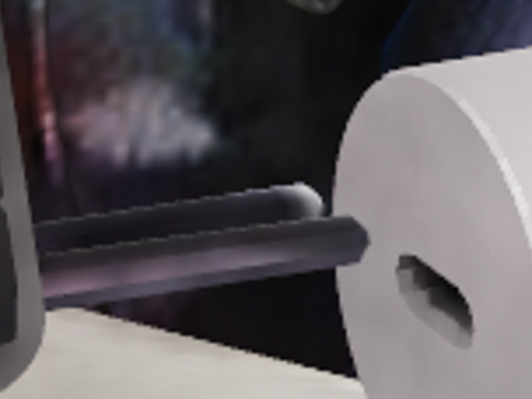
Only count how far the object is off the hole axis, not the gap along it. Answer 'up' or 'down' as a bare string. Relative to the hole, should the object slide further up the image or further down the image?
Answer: down

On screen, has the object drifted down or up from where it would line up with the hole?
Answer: Up

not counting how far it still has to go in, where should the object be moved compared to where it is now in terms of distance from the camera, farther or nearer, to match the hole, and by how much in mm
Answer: farther, 4.0 mm

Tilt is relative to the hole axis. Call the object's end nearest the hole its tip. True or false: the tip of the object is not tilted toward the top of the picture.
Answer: True
